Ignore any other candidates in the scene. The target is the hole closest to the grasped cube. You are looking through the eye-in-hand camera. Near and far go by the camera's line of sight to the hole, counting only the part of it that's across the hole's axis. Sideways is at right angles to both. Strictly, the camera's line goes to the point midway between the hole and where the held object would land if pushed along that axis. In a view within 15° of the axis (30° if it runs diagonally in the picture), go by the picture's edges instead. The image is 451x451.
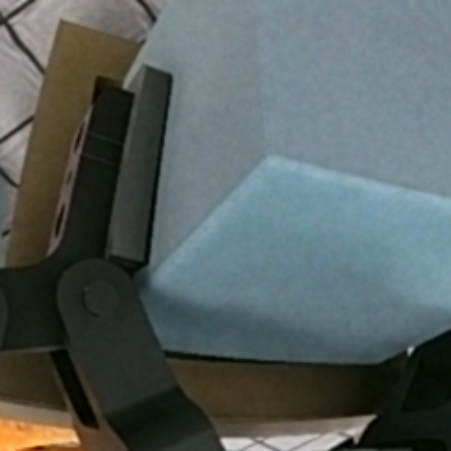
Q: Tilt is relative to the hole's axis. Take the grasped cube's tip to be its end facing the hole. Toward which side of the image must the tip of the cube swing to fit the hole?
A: Right
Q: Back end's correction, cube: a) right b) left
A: b
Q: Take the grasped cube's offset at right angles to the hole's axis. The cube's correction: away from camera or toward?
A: Away from the camera.
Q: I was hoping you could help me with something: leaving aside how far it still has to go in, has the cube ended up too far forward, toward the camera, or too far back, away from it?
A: forward
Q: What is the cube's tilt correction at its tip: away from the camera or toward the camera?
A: The tip needs 4° away from the camera.
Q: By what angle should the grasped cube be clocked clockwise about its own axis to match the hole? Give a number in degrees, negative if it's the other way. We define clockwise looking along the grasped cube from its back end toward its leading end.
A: -2
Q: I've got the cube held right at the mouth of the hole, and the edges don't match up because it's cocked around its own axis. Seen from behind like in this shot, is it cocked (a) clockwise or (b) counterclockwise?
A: a
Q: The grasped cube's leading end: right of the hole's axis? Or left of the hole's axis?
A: right
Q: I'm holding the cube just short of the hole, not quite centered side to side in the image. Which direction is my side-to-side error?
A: Rightward.
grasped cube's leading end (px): (242, 226)
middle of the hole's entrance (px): (222, 220)
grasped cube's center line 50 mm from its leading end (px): (360, 109)
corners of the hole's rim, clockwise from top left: (95, 73), (327, 132), (368, 363), (61, 345)
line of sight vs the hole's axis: 35 degrees
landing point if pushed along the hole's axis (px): (233, 234)
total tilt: 4 degrees
